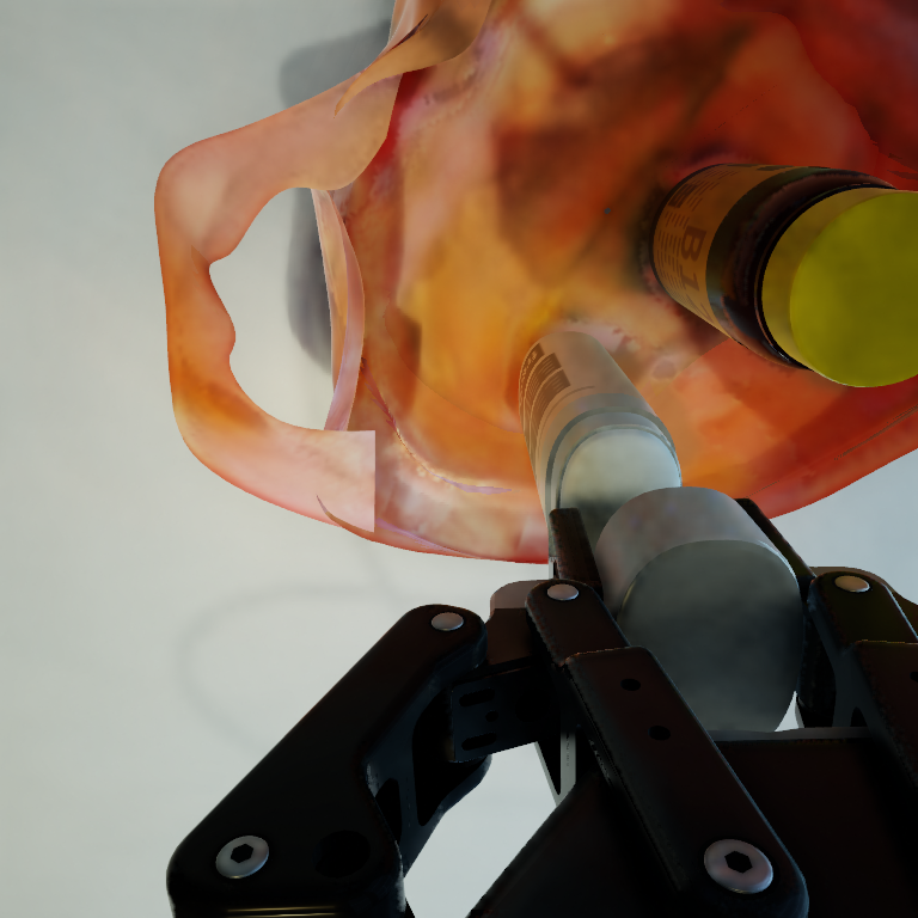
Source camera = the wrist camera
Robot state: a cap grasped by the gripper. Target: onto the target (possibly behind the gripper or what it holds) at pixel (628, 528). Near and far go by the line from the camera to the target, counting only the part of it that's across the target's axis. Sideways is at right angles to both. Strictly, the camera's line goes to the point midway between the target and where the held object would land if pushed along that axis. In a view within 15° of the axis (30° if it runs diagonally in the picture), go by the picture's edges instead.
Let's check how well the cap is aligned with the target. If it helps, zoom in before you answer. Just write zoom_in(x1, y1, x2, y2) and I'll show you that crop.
zoom_in(510, 410, 840, 740)
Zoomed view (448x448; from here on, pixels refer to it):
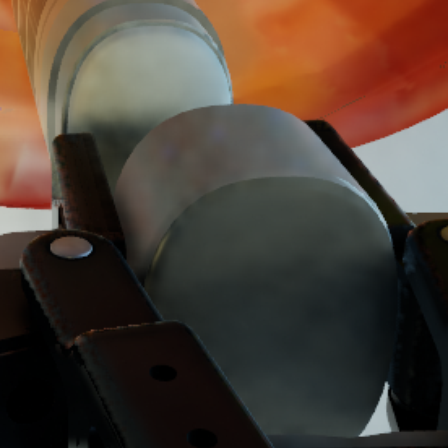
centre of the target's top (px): [159, 161]
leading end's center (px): [221, 251]
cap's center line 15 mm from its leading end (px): [253, 312]
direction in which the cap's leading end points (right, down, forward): [0.00, -0.34, 0.94]
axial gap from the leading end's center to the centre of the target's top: 25 mm
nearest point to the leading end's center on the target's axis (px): [198, 241]
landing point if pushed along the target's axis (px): [180, 170]

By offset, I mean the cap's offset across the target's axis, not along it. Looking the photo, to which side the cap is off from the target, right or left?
Right

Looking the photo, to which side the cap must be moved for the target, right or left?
Left

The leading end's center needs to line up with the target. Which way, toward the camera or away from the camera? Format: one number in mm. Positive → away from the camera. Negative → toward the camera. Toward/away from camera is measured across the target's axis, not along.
-3

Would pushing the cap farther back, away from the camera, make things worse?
Yes
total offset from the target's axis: 4 mm
